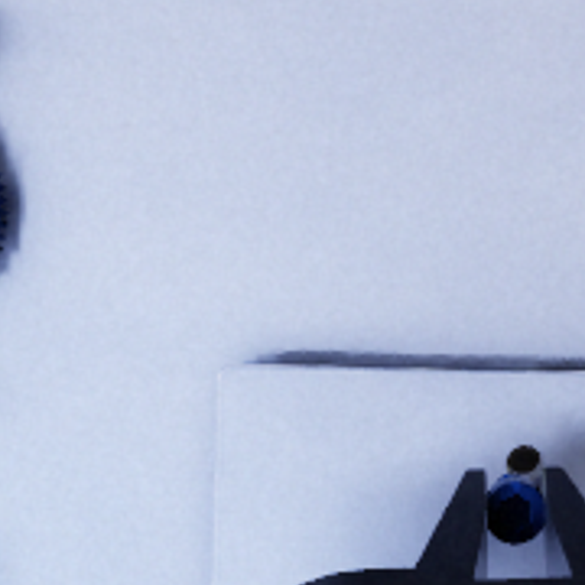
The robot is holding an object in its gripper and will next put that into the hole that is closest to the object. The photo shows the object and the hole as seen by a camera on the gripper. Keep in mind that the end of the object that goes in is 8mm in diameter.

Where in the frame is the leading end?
(510, 489)
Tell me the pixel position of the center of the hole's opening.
(524, 463)
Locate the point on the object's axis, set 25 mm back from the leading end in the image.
(515, 510)
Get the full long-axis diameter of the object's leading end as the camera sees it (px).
35 px
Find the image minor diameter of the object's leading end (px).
34 px
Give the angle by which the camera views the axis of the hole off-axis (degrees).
8 deg
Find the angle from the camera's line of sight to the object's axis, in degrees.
10 deg
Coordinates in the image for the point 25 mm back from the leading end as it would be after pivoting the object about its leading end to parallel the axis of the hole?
(514, 509)
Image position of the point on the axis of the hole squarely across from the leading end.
(526, 470)
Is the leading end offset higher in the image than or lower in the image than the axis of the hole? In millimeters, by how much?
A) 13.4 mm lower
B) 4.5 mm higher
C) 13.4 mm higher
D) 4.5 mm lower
D
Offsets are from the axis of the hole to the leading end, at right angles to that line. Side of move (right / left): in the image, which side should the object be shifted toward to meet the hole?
Right
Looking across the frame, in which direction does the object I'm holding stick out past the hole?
To the left.
